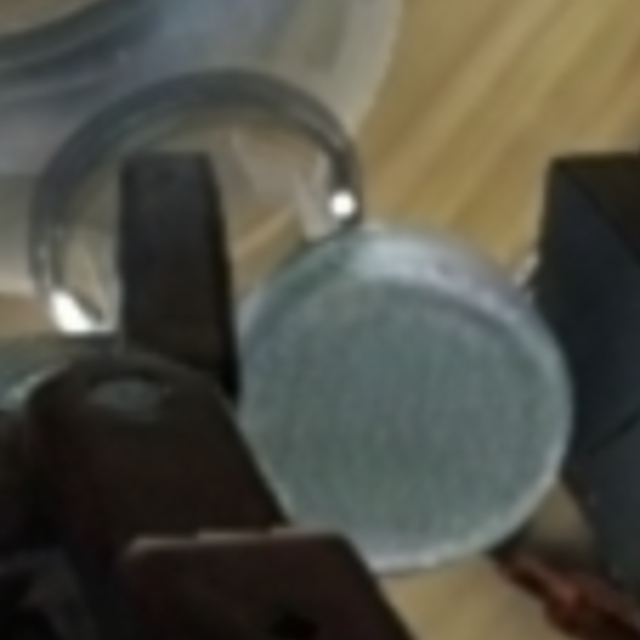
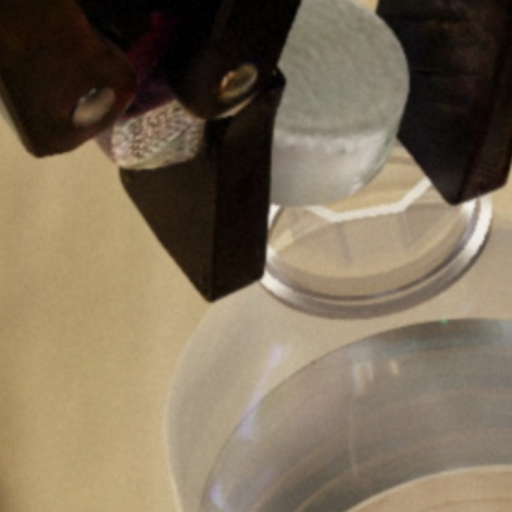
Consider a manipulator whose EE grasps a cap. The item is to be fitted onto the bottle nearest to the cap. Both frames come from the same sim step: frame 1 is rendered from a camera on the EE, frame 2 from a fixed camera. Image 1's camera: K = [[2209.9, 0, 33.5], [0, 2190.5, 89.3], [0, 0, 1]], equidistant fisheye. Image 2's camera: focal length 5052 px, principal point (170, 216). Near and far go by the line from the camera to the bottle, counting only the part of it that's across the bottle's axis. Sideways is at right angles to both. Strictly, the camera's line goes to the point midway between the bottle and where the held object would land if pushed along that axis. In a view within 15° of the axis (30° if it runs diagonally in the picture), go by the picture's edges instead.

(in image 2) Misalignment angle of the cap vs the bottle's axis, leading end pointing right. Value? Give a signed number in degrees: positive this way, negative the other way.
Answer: -16
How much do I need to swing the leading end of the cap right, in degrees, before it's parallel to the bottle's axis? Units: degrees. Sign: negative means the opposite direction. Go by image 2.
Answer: +16
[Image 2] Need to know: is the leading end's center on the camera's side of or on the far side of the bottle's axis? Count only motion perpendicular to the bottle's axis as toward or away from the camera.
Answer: Camera's side
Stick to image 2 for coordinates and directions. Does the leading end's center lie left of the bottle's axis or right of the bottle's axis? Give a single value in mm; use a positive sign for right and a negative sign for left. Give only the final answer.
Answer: -7.9
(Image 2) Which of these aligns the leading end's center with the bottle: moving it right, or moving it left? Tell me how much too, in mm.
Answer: Right, 7.9 mm
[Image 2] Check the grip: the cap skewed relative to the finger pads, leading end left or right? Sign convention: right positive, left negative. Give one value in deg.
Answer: +1
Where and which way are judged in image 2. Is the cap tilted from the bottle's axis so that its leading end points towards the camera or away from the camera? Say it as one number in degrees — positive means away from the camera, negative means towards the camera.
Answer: +9
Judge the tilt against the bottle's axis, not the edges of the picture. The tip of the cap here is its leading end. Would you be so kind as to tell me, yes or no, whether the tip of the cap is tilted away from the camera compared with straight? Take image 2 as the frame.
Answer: Yes
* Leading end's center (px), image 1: (381, 374)
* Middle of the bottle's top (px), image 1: (232, 293)
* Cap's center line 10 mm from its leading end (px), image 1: (407, 436)
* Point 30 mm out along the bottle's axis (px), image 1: (358, 553)
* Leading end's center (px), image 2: (282, 119)
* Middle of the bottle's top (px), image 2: (362, 157)
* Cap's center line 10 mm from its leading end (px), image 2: (292, 63)
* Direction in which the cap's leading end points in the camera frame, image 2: [-0.09, 0.62, 0.78]
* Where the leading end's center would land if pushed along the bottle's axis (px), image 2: (301, 191)
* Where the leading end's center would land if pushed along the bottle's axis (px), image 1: (331, 281)
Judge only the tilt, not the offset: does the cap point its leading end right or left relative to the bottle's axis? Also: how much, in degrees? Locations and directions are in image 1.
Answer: Right, 3°
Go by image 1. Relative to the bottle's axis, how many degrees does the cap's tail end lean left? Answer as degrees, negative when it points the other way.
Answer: +3
